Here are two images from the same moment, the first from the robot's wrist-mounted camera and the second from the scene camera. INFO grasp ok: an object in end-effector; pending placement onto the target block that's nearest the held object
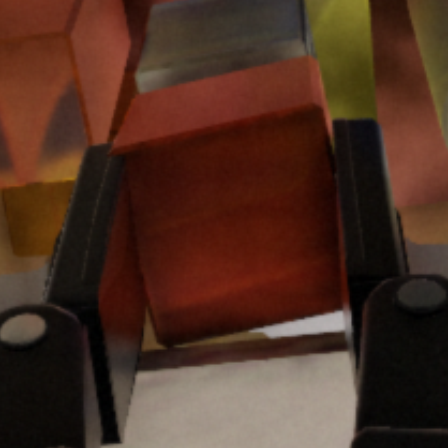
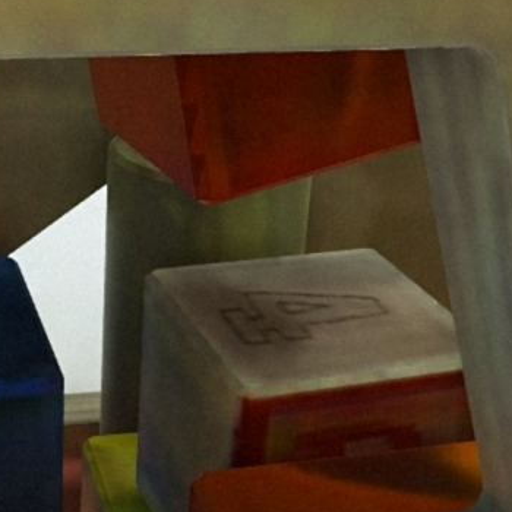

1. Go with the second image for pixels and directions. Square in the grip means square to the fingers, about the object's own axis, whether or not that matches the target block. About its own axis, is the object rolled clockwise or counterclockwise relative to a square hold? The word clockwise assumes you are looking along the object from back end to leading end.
counterclockwise

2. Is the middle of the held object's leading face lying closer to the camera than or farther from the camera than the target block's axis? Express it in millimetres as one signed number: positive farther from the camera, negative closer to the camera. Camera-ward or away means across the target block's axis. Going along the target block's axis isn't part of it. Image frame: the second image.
3

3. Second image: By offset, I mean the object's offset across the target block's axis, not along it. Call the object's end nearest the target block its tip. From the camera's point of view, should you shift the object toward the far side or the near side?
The near side

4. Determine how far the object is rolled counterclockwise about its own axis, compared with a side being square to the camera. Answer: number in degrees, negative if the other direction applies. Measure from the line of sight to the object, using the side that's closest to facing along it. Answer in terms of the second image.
24

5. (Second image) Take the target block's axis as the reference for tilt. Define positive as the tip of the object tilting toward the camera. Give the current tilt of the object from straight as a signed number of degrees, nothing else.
-4

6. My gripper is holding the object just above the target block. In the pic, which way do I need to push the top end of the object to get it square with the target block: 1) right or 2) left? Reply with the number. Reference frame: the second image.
1

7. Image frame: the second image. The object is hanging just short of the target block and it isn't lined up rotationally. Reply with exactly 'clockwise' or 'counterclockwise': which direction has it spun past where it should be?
counterclockwise

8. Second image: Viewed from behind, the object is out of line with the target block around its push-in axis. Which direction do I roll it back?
Clockwise
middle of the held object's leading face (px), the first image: (244, 162)
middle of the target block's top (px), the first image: (229, 102)
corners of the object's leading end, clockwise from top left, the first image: (129, 94), (315, 51), (357, 228), (176, 267)
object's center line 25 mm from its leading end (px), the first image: (238, 220)
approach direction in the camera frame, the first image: [0.01, -0.40, 0.92]
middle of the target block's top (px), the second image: (268, 315)
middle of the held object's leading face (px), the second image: (278, 125)
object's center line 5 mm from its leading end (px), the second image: (272, 78)
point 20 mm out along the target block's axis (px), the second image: (284, 132)
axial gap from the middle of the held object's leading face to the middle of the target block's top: 20 mm
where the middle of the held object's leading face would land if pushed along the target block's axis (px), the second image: (263, 303)
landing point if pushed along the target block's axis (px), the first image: (246, 103)
